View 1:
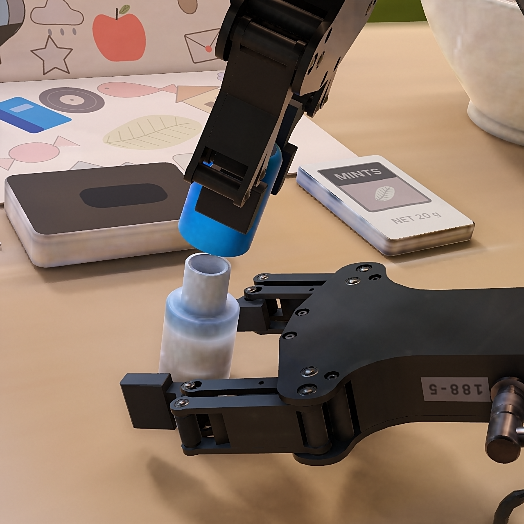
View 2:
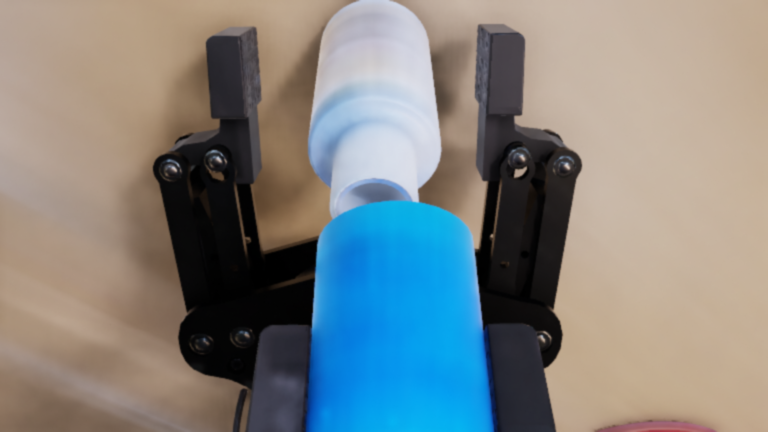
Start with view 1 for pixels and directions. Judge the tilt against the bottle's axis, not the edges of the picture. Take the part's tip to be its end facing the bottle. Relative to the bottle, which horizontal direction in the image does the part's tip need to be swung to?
Right
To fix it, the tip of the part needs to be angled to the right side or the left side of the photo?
It needs to be angled to the right side.
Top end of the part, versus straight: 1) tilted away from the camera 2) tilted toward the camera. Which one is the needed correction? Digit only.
1
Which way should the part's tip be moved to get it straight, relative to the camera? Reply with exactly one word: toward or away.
toward
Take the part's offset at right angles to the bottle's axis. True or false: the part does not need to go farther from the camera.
True
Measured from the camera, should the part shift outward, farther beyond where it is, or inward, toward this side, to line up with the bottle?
Inward
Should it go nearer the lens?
Yes
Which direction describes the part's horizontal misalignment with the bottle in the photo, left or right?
Right
